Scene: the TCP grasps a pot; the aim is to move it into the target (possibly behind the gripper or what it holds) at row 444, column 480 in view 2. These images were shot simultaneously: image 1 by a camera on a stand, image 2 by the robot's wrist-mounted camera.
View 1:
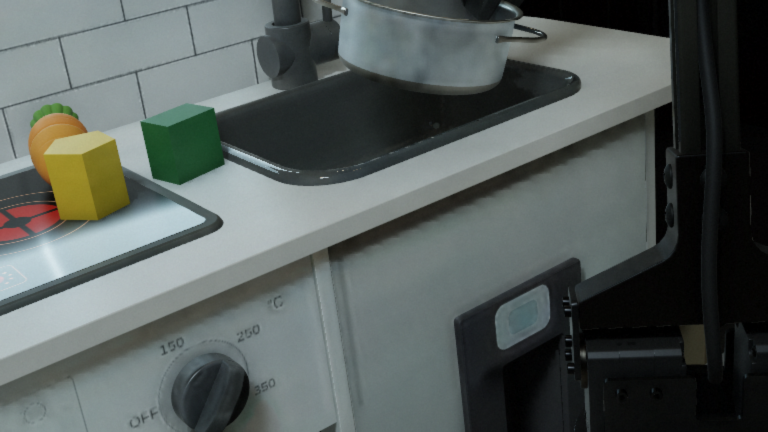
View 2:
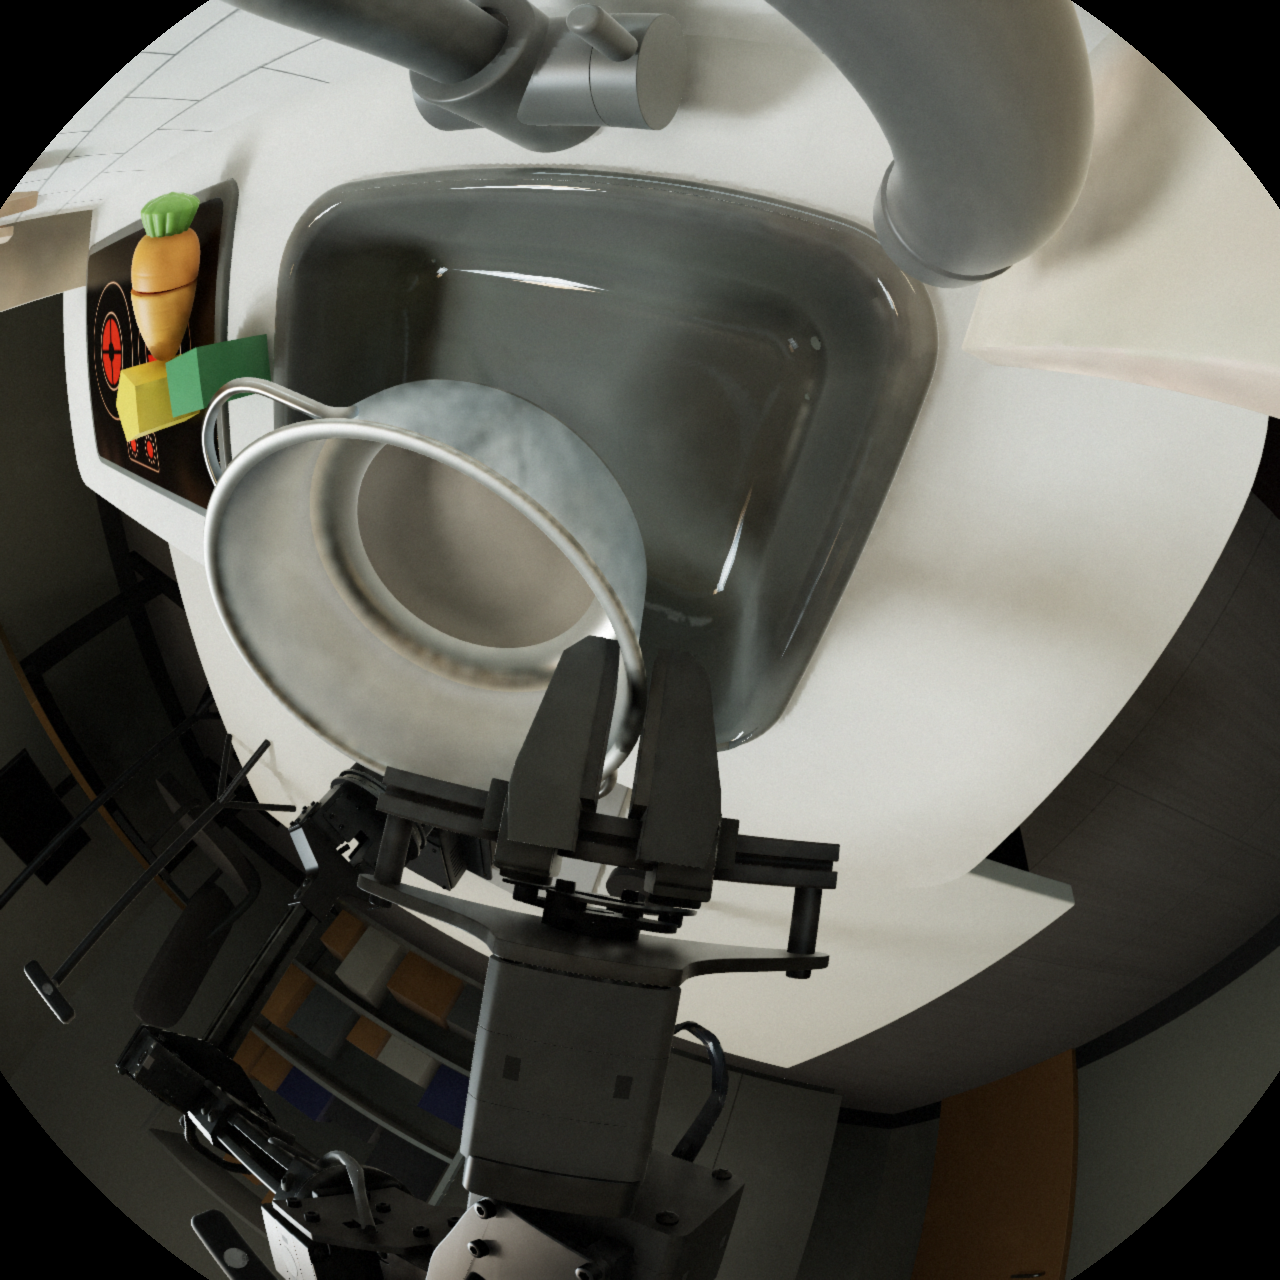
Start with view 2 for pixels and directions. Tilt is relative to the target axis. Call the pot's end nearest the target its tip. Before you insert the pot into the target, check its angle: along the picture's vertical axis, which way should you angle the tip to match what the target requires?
Down
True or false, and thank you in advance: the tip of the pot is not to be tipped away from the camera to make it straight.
True
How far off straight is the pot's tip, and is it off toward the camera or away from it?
6°, away from the camera
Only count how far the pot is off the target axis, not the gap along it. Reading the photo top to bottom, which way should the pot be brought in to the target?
Toward the top
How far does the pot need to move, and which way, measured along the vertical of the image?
28.4 mm toward the top
